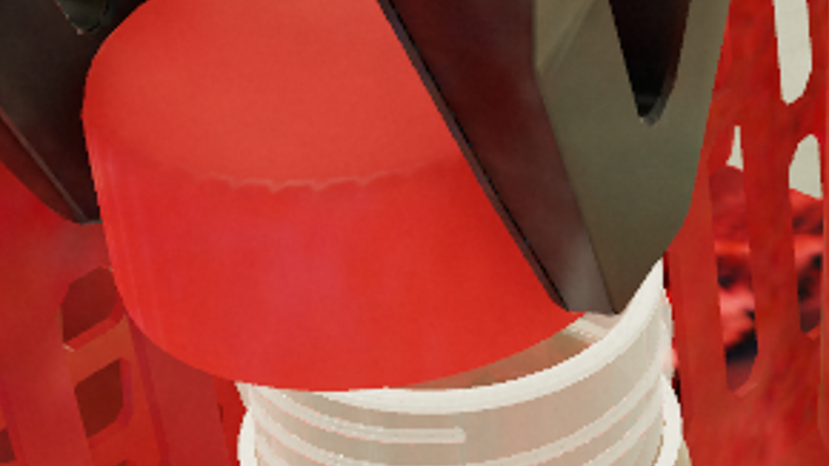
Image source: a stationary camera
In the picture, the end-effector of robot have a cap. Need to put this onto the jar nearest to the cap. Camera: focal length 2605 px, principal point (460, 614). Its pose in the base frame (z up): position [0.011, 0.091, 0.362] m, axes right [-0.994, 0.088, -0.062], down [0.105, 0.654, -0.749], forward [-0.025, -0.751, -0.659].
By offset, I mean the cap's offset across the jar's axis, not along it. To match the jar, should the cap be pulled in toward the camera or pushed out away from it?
Pulled in

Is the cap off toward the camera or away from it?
away

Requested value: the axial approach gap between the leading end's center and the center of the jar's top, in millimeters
4

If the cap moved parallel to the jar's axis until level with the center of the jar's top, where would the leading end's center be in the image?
(387, 272)

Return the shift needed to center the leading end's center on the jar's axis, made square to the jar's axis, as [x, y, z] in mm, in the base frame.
[-4.7, 0.7, 0.0]

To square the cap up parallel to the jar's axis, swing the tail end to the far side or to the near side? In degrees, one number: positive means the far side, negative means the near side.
-1

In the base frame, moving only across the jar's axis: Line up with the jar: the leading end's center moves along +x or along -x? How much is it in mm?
5 mm -x

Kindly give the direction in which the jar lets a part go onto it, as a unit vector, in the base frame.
[0.00, 0.00, -1.00]

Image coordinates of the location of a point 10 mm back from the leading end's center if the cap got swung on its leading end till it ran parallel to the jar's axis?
(372, 120)

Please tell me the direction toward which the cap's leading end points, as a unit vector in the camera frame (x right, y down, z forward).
[0.12, 0.75, 0.65]

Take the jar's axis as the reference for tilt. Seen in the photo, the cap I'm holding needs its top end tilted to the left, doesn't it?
No

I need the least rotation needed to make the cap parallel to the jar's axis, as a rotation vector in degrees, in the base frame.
[-1, -4, 0]

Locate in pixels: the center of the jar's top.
(446, 272)

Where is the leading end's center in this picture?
(383, 231)

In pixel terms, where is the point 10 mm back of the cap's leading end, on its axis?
(364, 120)
